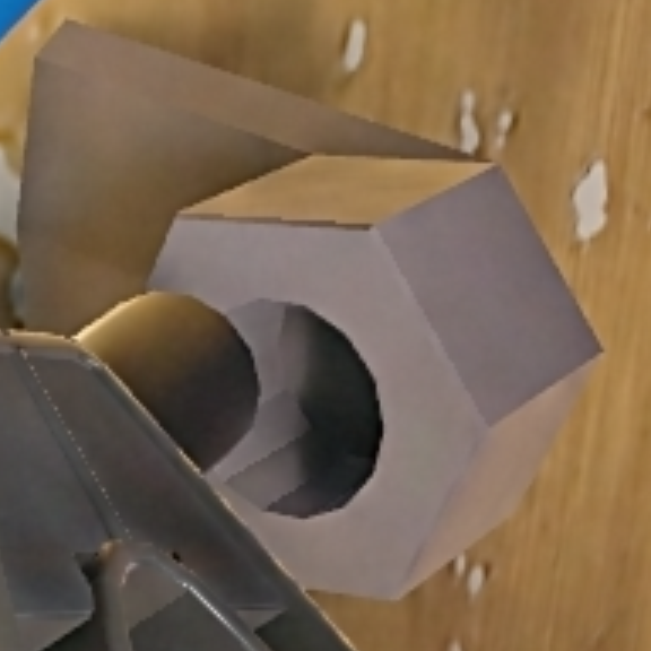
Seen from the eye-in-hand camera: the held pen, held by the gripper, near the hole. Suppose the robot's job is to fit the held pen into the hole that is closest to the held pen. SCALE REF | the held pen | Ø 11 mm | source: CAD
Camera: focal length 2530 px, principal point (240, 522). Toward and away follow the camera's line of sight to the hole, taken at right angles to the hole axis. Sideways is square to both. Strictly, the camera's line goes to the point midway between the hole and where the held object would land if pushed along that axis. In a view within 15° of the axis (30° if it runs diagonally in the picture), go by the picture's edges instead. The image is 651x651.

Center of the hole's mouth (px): (282, 410)
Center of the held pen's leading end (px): (182, 373)
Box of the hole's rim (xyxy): [186, 300, 382, 516]
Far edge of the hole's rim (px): (201, 453)
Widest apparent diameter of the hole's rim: 228 px
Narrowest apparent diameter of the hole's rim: 184 px
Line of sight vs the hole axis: 35.4°
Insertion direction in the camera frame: [0.52, -0.32, 0.79]
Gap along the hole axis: 12 mm
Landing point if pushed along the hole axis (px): (285, 319)
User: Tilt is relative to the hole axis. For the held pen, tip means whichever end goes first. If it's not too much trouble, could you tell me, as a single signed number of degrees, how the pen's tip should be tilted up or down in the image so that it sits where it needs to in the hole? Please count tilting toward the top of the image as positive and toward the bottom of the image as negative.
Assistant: -5.9°
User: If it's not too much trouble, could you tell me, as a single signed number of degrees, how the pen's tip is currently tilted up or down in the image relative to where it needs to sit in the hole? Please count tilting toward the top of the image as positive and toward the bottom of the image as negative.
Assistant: +5.9°
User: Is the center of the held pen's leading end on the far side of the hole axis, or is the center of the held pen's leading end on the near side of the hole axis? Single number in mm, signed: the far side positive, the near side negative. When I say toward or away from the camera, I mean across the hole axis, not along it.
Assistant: -4
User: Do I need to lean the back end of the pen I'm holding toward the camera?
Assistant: No.
